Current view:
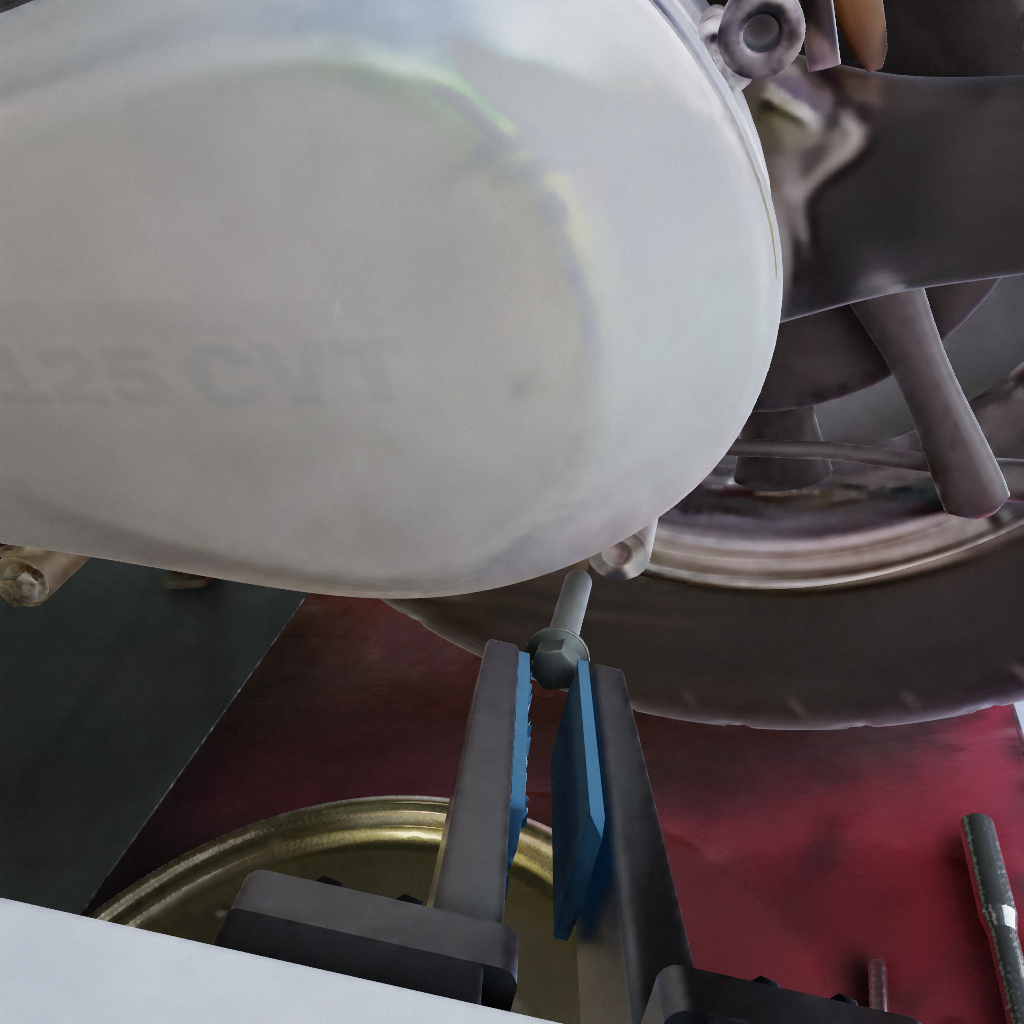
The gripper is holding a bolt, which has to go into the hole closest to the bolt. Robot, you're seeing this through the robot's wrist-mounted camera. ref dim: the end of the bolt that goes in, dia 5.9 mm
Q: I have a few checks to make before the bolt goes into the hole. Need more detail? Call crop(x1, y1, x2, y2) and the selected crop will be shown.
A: crop(480, 470, 680, 670)
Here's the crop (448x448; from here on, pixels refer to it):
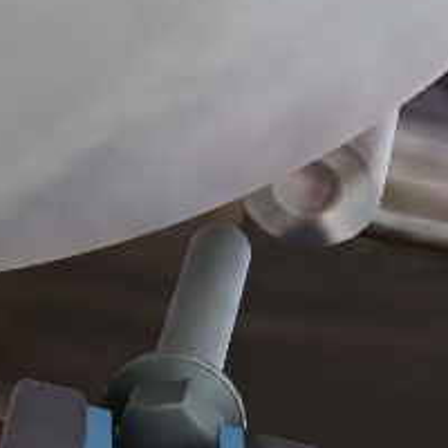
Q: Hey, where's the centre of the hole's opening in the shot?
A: (308, 189)
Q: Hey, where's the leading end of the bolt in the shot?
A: (221, 247)
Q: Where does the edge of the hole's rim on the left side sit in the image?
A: (277, 181)
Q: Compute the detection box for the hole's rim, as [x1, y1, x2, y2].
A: [277, 162, 338, 215]
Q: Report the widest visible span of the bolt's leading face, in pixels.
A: 61 px
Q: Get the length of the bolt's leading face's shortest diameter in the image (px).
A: 54 px
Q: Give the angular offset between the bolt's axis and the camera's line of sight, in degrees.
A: 25°
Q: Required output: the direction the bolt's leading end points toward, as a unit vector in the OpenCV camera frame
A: [0.18, -0.35, 0.92]
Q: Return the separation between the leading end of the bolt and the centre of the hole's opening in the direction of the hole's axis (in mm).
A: 16.9 mm
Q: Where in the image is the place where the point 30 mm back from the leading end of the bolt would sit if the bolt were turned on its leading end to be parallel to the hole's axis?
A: (169, 438)
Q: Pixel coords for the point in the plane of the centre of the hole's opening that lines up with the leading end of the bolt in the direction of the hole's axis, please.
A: (245, 157)
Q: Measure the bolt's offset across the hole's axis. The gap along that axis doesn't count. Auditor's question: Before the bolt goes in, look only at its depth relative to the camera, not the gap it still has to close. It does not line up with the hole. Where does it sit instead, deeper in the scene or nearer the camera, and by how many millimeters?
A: Nearer the camera, 1.9 mm
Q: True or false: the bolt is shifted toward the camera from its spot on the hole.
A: True
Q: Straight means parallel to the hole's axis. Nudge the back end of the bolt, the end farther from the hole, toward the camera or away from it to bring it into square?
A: Away from it
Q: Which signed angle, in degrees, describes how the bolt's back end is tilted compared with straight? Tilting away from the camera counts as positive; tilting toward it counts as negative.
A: -9°
